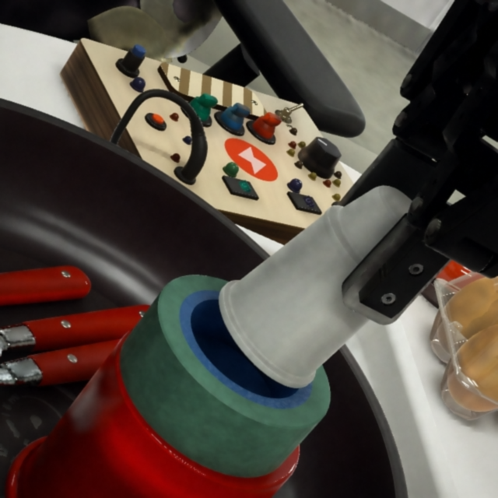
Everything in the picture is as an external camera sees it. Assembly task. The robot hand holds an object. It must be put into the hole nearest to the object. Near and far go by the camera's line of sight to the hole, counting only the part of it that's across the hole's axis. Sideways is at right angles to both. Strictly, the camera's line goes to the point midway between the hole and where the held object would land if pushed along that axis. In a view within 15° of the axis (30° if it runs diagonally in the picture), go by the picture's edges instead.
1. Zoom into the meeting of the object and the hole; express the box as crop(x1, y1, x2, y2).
crop(130, 120, 440, 430)
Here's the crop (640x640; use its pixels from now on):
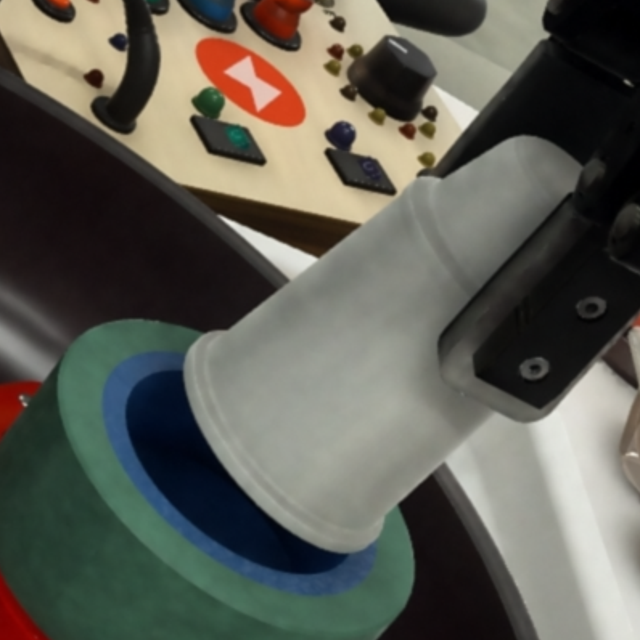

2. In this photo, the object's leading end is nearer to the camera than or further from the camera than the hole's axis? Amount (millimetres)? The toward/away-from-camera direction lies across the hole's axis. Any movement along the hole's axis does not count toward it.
Further, 1.7 mm

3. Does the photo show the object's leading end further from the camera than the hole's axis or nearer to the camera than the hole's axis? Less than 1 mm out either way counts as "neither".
Further
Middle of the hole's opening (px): [242, 469]

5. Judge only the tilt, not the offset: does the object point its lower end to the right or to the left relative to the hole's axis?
Left

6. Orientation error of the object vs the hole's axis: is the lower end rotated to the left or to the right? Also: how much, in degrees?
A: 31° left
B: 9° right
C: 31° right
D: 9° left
D
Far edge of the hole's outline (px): [284, 417]
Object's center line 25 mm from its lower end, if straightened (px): [360, 346]
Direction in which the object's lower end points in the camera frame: [-0.69, 0.61, 0.39]
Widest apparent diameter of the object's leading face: 267 px
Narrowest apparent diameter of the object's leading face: 113 px

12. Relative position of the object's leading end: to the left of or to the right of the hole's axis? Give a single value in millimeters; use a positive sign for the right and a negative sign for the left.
2.4

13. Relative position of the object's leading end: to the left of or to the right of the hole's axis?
Right

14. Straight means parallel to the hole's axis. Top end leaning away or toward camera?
away

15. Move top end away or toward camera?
toward
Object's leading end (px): [280, 444]
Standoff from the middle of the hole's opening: 7.8 mm
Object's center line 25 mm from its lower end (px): [381, 358]
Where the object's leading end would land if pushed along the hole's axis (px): [255, 474]
